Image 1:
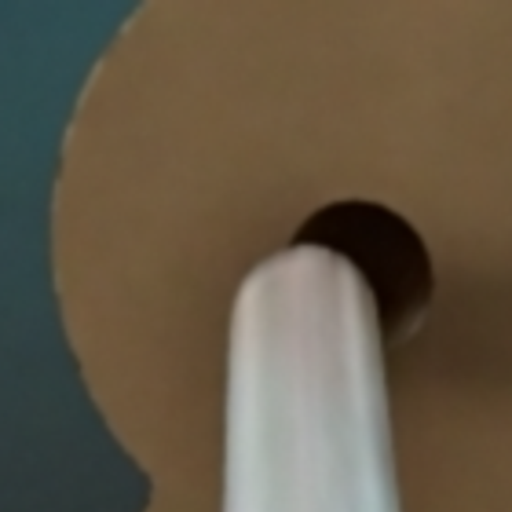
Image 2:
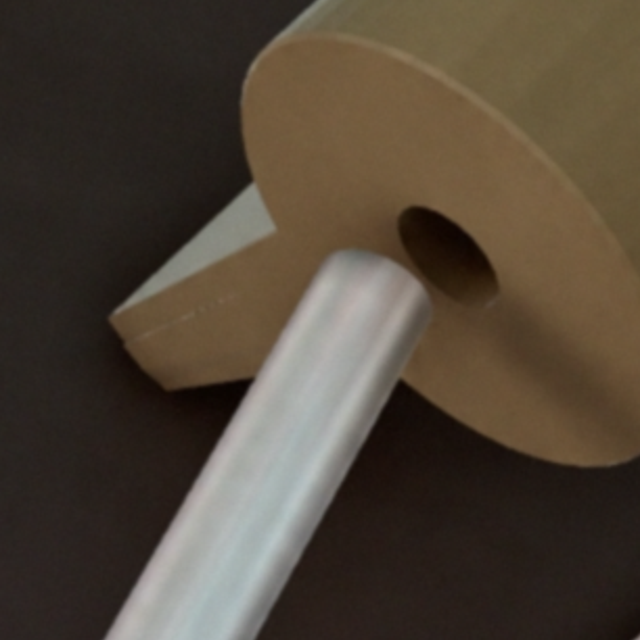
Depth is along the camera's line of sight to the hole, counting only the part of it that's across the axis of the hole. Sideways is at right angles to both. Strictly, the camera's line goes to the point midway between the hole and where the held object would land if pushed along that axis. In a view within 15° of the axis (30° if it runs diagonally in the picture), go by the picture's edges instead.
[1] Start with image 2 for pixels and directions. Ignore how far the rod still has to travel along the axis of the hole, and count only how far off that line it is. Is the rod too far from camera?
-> Yes
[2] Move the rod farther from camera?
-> No
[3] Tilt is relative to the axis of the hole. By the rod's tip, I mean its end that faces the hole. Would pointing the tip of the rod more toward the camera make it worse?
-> No
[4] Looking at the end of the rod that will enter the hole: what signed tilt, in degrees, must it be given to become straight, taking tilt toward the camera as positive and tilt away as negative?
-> 9°
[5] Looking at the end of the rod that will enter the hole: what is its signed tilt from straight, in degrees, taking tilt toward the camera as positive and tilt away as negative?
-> -9°
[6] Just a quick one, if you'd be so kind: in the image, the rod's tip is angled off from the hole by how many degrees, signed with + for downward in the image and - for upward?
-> -13°
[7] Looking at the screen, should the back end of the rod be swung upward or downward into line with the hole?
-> upward
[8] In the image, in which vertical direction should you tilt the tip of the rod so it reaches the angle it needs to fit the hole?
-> Down
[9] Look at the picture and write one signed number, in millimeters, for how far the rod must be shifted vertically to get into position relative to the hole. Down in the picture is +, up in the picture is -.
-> +2.4 mm
